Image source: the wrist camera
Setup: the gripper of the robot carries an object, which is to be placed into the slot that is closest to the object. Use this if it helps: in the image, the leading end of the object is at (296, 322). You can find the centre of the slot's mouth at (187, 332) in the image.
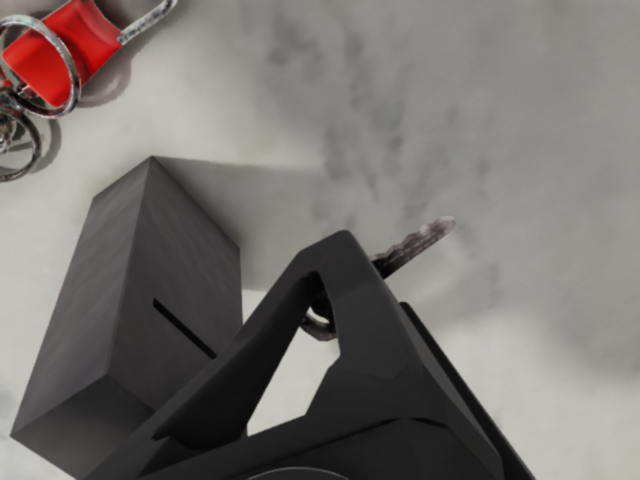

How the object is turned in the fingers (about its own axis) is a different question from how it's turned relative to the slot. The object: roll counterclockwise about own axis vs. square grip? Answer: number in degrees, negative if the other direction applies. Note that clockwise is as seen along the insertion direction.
2
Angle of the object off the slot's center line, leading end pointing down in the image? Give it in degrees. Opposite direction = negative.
1
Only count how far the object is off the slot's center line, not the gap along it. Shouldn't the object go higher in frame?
Yes
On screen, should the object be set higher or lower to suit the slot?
higher
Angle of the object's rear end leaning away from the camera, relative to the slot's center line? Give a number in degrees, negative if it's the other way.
1
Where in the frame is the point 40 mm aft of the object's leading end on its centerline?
(433, 233)
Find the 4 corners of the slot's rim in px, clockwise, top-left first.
(153, 297), (219, 357), (219, 366), (152, 306)
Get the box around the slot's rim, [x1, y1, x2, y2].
[152, 297, 219, 366]
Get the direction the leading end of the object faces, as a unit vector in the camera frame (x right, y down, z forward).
[-0.81, 0.55, 0.19]
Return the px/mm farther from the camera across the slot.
1.8
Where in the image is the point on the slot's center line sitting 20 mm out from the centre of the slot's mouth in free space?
(250, 293)
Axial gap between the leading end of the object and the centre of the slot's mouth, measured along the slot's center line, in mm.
26 mm
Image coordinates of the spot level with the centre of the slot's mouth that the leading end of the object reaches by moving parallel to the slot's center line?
(211, 374)
